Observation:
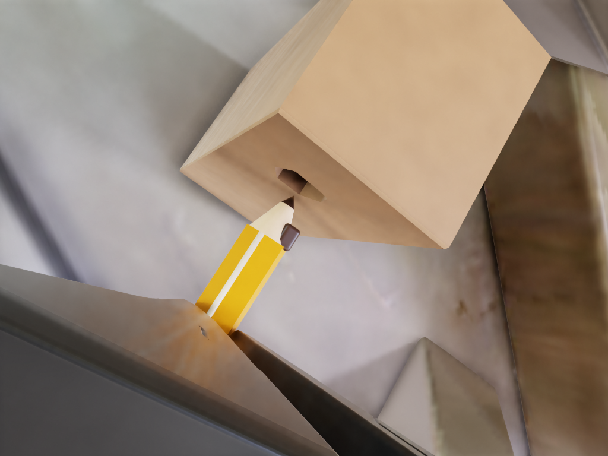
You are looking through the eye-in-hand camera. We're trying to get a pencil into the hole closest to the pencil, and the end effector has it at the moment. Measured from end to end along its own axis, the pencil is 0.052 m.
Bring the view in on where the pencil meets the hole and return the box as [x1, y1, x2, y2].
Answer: [180, 170, 400, 390]
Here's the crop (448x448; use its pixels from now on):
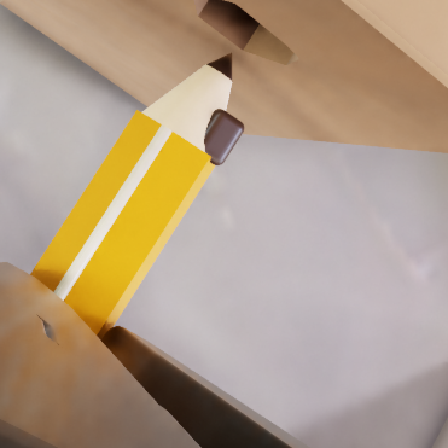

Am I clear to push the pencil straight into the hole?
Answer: Not yet. Swing the pencil's back end 7° toward the viewer, pivoting on its leading end. Shift the pencil 8.7 mm toward the viewer. Then push it straight in.

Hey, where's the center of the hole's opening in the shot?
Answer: [242, 30]

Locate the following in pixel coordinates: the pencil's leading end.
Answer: [232, 52]

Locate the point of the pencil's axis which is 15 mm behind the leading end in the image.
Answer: [150, 179]

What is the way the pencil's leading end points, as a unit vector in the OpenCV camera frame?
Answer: [0.53, -0.84, 0.09]

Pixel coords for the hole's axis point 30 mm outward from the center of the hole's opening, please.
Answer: [59, 318]

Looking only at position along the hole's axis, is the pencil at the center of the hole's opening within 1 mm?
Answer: yes

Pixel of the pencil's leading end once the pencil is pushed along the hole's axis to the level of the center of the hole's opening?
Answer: [232, 52]

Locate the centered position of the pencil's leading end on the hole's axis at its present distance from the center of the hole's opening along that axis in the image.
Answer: [242, 30]
